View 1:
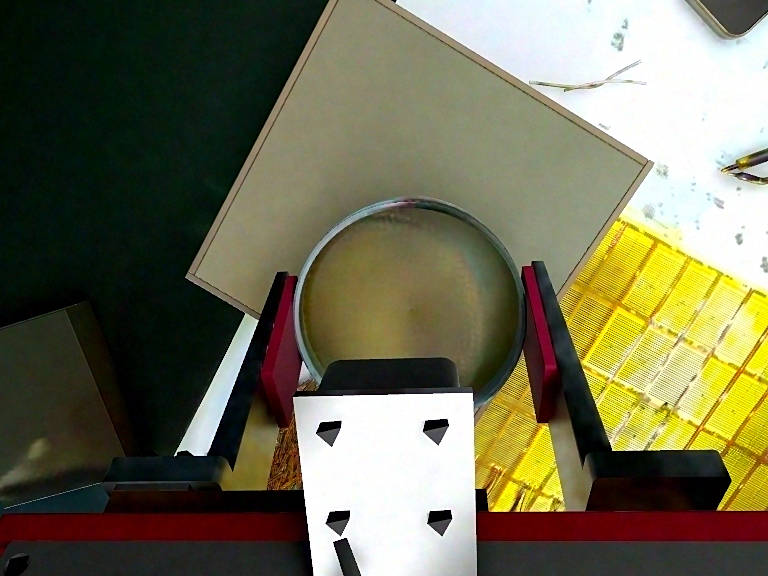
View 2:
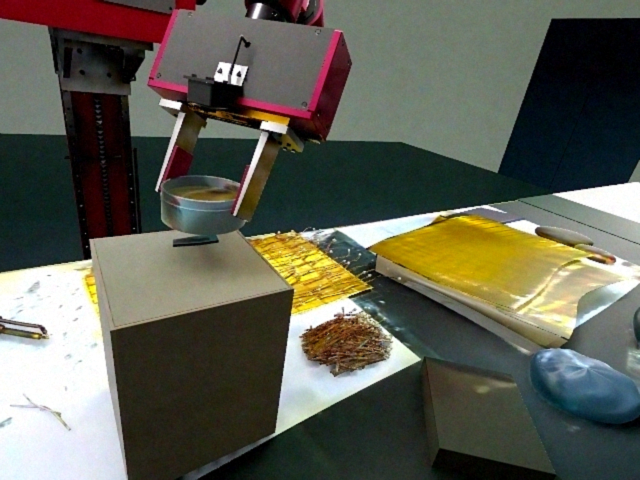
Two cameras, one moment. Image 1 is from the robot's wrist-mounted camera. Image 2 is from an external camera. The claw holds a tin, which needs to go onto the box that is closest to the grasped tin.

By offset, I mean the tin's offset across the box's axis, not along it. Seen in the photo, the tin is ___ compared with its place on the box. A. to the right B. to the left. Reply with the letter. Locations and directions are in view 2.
A
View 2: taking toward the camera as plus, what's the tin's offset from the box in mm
-18.7 mm
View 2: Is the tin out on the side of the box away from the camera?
Yes
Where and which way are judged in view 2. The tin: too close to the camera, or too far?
Too far
